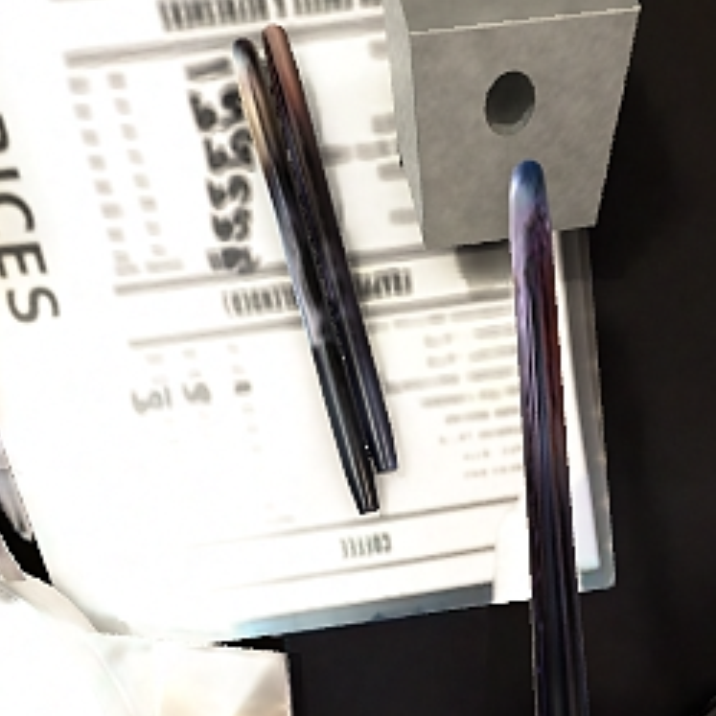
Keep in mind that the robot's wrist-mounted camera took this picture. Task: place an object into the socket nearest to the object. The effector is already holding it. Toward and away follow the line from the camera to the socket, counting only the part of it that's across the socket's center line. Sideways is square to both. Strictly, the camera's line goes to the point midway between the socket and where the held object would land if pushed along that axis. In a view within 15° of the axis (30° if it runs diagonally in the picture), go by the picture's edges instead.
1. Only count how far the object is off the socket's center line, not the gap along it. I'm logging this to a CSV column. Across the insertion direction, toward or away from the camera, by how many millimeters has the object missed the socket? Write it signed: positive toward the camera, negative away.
2.5
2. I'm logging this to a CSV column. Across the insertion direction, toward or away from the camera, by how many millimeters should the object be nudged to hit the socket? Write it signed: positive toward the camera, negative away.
-2.5
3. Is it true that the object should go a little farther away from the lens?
Yes
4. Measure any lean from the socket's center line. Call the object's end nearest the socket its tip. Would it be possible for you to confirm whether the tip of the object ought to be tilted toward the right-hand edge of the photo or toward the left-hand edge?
It ought to be tilted toward the left-hand edge.
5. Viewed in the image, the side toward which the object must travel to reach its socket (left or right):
Right
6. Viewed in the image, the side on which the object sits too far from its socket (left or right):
Left
